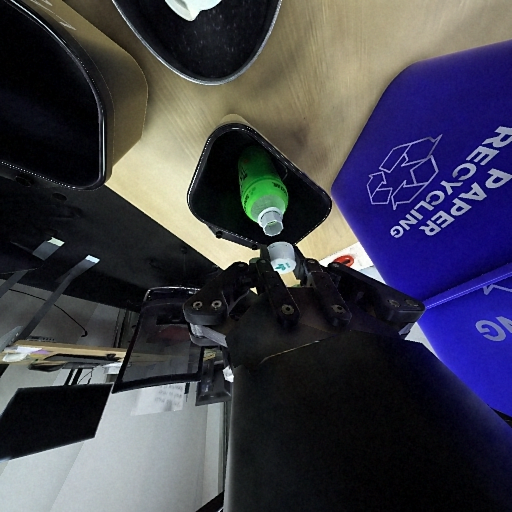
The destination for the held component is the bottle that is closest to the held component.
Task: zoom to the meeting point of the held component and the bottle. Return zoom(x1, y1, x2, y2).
zoom(220, 180, 320, 280)
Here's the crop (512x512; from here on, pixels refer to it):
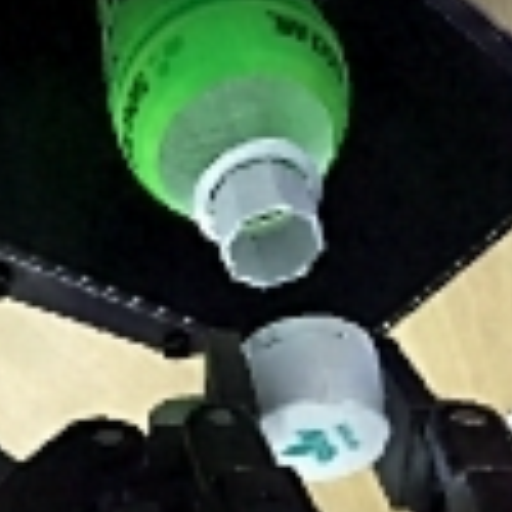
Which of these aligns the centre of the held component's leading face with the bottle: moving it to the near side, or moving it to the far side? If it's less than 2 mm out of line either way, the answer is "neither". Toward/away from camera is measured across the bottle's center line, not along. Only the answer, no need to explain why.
Near side
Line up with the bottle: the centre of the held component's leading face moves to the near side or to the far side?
Near side
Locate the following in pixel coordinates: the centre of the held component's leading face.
(303, 361)
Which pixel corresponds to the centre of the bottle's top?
(272, 248)
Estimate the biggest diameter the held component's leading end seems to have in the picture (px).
143 px
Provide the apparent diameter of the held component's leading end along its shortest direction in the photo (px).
86 px
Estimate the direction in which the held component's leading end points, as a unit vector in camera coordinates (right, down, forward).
[-0.02, -0.80, 0.60]
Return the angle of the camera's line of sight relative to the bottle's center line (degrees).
42°
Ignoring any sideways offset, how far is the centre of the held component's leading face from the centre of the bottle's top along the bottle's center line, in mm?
30.9 mm
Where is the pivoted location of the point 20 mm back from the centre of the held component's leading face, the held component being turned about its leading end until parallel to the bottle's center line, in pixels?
(325, 438)
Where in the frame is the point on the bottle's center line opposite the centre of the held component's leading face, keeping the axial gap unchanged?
(301, 345)
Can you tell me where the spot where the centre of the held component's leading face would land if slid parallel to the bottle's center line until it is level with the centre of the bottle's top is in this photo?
(274, 265)
